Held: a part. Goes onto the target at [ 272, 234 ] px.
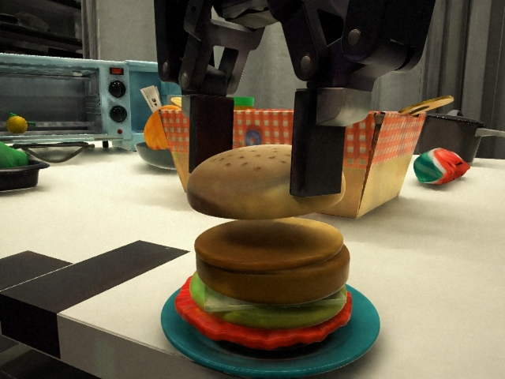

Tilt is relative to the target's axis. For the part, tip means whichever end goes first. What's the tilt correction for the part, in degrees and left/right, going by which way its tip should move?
4° left

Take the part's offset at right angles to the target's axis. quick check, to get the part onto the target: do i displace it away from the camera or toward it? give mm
toward the camera, 3.6 mm

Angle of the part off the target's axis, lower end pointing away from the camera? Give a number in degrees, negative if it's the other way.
4

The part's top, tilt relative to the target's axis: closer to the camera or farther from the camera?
closer

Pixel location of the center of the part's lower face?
x=266, y=196

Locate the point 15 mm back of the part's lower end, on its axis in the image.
x=264, y=163

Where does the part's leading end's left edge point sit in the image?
x=190, y=200

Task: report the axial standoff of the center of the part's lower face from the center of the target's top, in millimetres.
16.5

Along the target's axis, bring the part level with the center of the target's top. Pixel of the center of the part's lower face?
x=265, y=232

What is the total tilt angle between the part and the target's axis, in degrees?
6
